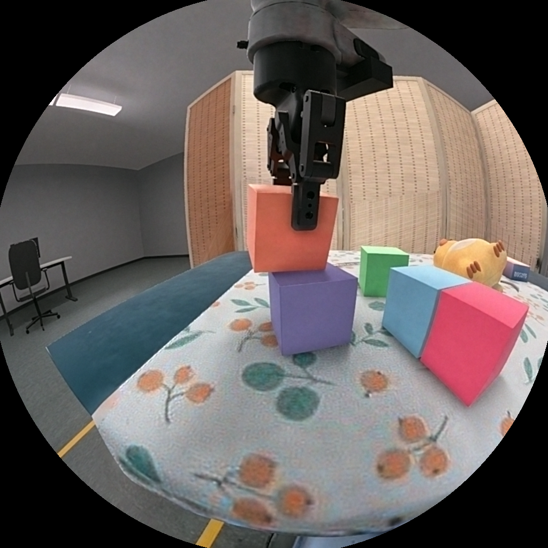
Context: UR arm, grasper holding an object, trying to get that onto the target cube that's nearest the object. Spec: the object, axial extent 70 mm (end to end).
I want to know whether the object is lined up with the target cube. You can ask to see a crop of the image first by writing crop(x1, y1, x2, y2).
crop(190, 110, 420, 340)
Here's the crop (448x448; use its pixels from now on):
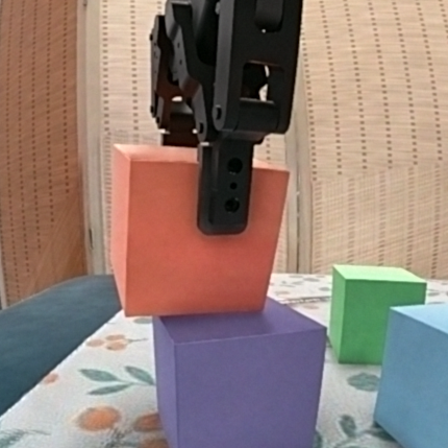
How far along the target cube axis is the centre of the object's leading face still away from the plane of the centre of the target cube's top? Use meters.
0.0125 m
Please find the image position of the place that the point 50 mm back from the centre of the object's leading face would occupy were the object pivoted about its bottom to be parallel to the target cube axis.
(176, 190)
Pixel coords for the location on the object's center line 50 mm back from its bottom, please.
(188, 192)
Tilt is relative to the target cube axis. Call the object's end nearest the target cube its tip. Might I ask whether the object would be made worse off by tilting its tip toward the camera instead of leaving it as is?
No
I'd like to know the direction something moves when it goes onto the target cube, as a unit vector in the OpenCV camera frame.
[0.05, 0.96, 0.28]
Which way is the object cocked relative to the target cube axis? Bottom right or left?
left
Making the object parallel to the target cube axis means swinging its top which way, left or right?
left
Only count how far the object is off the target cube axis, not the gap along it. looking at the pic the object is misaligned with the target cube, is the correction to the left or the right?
to the right
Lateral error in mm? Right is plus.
-26.1 mm
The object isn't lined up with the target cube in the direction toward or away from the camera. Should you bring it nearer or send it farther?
Nearer
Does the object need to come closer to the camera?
Yes.
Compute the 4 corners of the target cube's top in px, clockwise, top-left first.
(150, 303), (266, 294), (328, 326), (173, 343)
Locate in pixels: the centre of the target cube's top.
(230, 313)
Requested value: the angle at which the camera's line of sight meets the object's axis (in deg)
65 degrees
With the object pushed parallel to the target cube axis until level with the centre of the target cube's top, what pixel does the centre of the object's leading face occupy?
(180, 304)
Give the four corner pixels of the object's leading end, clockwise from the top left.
(110, 260), (217, 258), (264, 311), (124, 318)
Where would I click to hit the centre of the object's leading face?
(179, 282)
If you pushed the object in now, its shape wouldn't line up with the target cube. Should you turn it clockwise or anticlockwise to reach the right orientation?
Turn it clockwise.
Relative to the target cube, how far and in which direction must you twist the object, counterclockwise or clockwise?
Twist it 4° clockwise.
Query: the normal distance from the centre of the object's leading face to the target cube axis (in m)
0.0332 m
